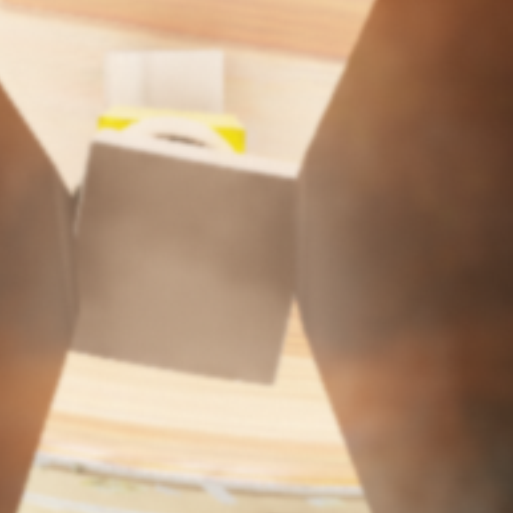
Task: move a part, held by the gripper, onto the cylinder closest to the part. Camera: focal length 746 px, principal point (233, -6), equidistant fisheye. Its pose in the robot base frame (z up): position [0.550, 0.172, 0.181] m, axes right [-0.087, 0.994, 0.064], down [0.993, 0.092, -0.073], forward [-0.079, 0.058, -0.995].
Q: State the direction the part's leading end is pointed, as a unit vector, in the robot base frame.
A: [-0.01, 0.00, -1.00]
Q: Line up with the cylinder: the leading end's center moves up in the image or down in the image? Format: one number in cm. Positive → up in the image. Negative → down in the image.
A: 0.04
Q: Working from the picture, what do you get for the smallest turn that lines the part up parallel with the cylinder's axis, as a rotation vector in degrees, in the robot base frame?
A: [0, 0, 0]
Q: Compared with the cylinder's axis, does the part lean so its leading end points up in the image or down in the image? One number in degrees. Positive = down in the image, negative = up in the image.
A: 0
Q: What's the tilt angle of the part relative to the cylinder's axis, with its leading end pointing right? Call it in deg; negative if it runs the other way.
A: 0
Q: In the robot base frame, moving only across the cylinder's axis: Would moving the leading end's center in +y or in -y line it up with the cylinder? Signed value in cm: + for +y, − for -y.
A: -0.32
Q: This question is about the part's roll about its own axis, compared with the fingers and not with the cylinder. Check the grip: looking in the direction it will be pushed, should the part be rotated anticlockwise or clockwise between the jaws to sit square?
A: It should be rotated anticlockwise between the jaws.
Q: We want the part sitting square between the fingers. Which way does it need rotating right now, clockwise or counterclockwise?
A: It needs rotating counterclockwise, by 13°.
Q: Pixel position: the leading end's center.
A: (185, 242)
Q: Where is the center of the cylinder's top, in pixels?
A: (164, 231)
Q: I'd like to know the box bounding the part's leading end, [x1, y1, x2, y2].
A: [70, 126, 304, 347]
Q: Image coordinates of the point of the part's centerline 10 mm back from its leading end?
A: (184, 261)
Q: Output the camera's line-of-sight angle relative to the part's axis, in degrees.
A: 15°
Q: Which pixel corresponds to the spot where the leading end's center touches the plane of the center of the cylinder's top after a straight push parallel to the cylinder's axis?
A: (185, 233)
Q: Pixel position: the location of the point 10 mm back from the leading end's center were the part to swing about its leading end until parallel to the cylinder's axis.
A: (185, 261)
